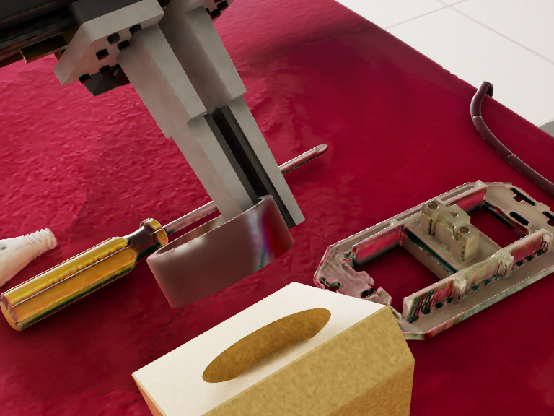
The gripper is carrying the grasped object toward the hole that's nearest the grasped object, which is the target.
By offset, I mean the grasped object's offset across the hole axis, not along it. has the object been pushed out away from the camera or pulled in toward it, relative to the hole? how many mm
pushed out away from the camera, 2.7 mm
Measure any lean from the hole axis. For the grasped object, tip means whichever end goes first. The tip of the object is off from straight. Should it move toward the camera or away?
away
